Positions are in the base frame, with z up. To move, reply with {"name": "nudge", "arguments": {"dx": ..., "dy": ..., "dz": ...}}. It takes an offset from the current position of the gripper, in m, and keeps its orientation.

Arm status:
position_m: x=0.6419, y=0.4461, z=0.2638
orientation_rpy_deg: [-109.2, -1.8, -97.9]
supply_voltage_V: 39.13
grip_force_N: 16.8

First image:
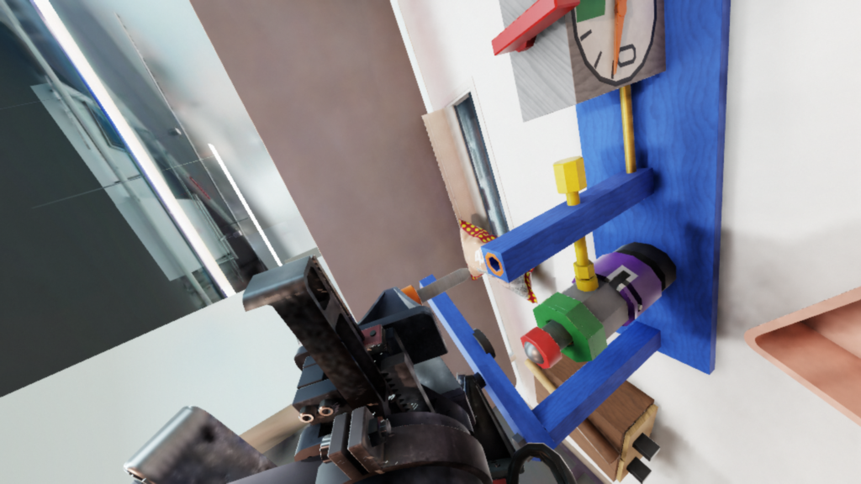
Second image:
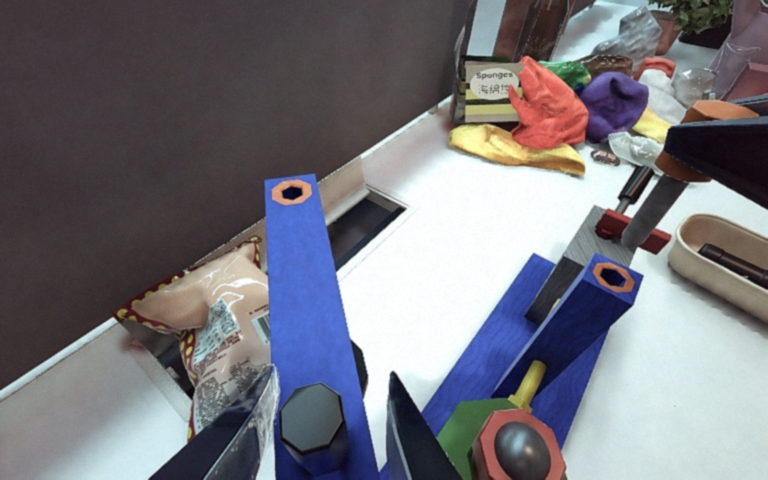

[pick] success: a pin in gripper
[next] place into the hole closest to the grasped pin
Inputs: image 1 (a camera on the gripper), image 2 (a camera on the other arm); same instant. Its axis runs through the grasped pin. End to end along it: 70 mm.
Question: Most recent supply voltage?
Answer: 39.13 V
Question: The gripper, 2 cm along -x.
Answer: {"name": "nudge", "arguments": {"dx": -0.0200, "dy": 0.0000, "dz": 0.0000}}
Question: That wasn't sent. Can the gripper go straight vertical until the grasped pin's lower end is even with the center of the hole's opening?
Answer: {"name": "nudge", "arguments": {"dx": 0.0000, "dy": 0.0000, "dz": -0.0211}}
